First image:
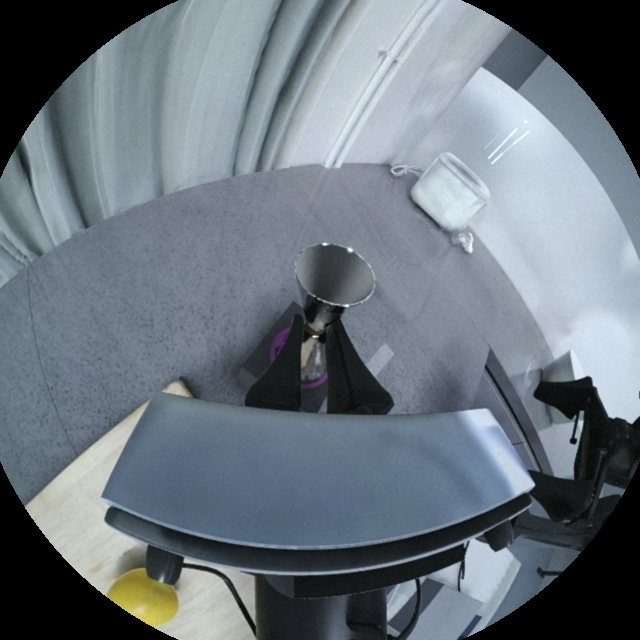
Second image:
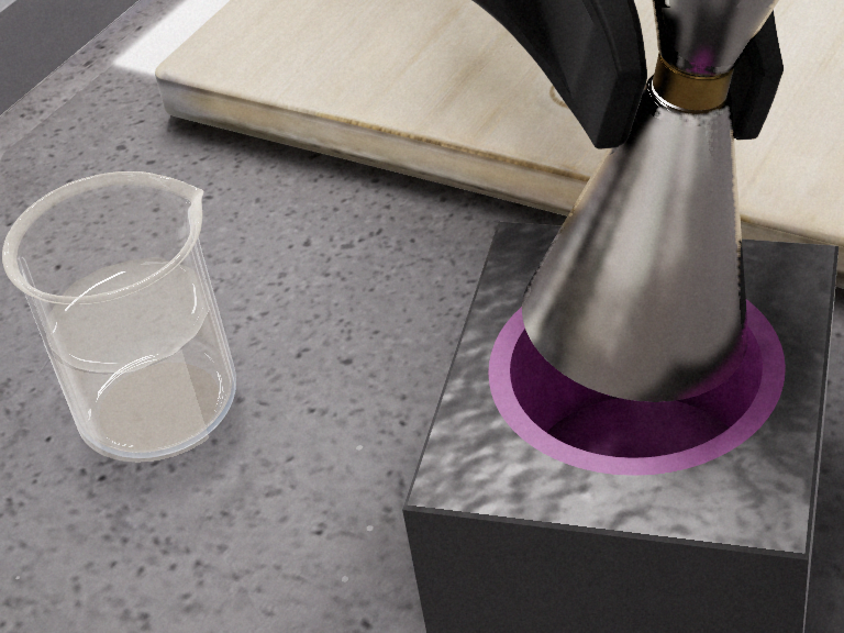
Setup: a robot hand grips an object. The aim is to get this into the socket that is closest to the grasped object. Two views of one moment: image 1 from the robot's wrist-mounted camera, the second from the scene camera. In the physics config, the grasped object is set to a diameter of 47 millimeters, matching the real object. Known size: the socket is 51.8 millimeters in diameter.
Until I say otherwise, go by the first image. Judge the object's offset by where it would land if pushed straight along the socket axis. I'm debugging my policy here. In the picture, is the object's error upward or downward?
Downward
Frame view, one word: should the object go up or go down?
up
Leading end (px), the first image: (302, 359)
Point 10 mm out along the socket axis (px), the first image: (306, 352)
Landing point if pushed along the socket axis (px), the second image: (635, 344)
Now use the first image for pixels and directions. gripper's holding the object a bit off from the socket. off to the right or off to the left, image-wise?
to the left
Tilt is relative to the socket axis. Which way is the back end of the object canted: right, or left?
It's canted left.
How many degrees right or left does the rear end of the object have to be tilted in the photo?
10.6° right.
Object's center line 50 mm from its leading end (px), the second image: (680, 124)
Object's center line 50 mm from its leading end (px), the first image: (312, 332)
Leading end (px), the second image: (634, 319)
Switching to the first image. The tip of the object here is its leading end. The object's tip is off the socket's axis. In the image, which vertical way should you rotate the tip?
Up
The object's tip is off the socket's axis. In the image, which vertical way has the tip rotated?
Down
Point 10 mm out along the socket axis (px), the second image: (633, 329)
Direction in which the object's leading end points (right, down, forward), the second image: [-0.08, 0.72, 0.69]
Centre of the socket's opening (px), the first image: (302, 356)
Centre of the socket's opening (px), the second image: (634, 363)
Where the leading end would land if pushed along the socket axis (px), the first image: (300, 361)
